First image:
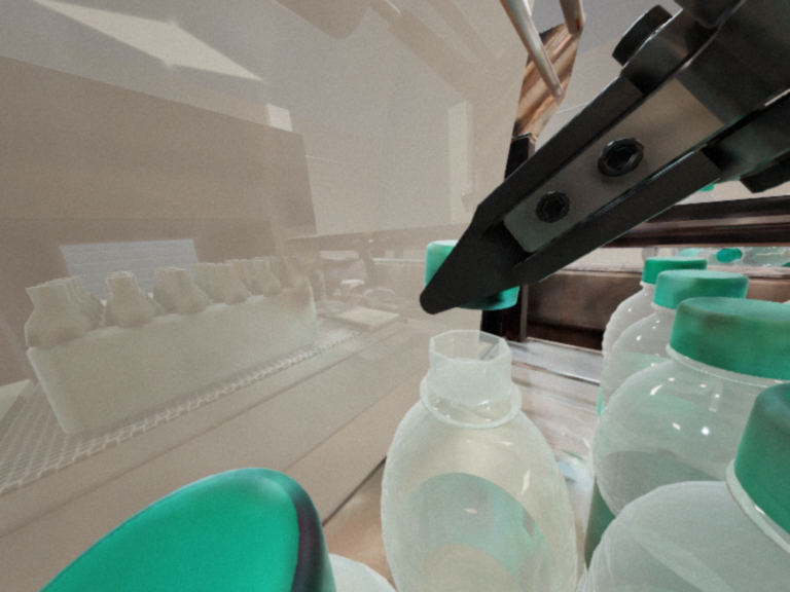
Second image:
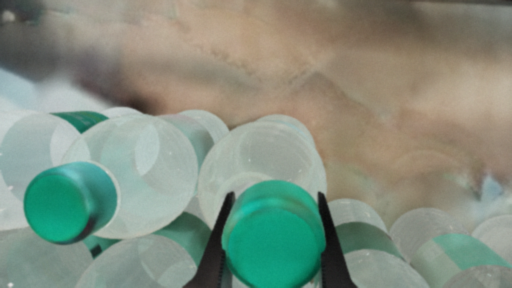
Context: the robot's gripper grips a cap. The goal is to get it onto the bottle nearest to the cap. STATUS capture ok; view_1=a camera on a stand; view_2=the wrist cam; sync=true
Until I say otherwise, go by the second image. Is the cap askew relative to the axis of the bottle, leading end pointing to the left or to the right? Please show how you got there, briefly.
Leading end at (275, 223)
10 mm back along its center line: (274, 237)
If it were straight, that would be at (274, 234)
The difference has a component of 1.2 px to the right
At about 3.3 px/mm, that's 1.2 / 3.3 = 0.4 mm
Its back end leans asin(0.4 / 10) = 2° that way, so its leading end points to the left
=> Left
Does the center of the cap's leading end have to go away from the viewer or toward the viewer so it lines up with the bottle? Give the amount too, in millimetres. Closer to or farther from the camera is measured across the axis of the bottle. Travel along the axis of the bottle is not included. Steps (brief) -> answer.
The second image: leading end at (275, 223), bottle at (246, 222)
The first image: leading end at (467, 295), bottle at (467, 344)
Let g be the gap along the axis, d the offset away from the second image's camera, and s the offset to the right in the second image
s ≈ 9.9 mm
In the second image it looks -3.5 mm out along the axis: 0.33 g + 0.94 d - 0.1 s = -3.5
In the first image it looks 16.9 mm out along the axis: 0.91 g - 0.26 d + 0.34 s = 16.9
Solving: g = 12.8 mm, d = -7.2 mm
=> Away, 7.2 mm
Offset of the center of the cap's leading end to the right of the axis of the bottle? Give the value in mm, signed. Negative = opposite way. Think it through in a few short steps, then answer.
Leading end at (275, 223), bottle at (246, 222)
Gap along the axis ≈ 12.9 mm
Pushed straight on, it lands at (277, 212)
Its miss has a component of 27.3 px to the right
Scale that way ≈ 2.75 px/mm
Offset = 27.3 / 2.75 = 9.9 mm
=> 9.9
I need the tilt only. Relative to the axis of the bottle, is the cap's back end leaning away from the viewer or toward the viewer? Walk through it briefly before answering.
If it were straight, the cap would be seen about 18° from end-on
It's seen about 25° from end-on
Its back end leans 25 - 18 = 7° away from the viewer, so its leading end points toward the viewer
=> Away
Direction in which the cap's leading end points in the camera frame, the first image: [-0.02, 0.95, 0.30]
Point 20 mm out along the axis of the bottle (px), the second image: (238, 241)
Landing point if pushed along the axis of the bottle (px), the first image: (468, 329)
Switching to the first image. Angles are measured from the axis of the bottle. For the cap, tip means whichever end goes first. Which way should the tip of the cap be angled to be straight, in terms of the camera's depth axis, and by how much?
Toward the camera, 2°
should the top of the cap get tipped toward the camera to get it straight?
no
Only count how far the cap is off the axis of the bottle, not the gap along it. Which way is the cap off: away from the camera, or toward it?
away
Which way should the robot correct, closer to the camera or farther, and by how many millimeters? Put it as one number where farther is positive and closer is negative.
-12.2 mm
